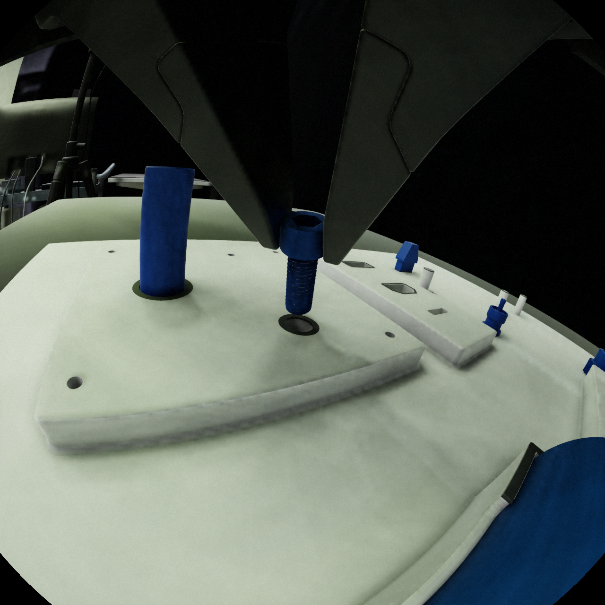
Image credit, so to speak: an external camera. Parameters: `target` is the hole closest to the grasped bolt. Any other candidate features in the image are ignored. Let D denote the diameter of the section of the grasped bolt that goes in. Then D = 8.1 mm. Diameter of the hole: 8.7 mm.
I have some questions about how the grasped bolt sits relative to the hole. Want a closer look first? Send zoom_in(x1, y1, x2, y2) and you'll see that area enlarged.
zoom_in(230, 210, 390, 370)
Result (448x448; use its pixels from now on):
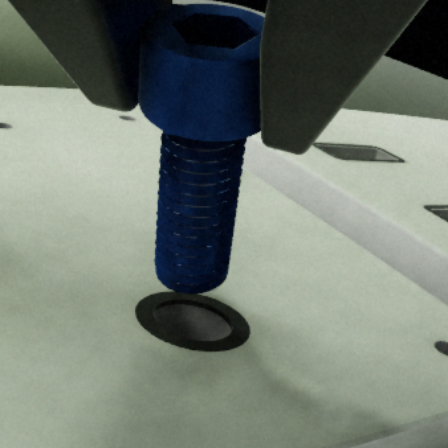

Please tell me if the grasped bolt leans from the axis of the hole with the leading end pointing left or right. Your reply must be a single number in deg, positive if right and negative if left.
5

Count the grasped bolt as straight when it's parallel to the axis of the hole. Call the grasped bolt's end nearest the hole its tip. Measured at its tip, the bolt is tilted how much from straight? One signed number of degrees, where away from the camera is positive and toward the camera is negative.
+18°

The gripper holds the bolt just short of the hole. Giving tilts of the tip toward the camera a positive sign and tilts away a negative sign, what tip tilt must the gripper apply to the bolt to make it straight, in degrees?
+18°

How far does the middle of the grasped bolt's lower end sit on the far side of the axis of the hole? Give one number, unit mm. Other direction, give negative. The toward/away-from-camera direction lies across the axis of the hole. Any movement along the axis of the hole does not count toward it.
2.4

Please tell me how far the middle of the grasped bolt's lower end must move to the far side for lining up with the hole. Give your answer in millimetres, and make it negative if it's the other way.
-2.4

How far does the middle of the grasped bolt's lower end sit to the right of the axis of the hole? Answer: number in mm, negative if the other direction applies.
-1.4

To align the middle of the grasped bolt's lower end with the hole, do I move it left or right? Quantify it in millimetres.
right, 1.4 mm
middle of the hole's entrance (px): (193, 319)
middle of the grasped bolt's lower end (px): (191, 268)
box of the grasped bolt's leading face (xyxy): [154, 244, 228, 294]
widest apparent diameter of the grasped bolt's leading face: 74 px
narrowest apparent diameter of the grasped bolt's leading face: 49 px
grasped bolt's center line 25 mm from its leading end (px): (210, 62)
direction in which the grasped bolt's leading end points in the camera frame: [-0.08, 0.75, 0.66]
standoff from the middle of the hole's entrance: 4.8 mm
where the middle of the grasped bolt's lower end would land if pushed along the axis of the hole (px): (182, 306)
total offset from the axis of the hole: 2.8 mm
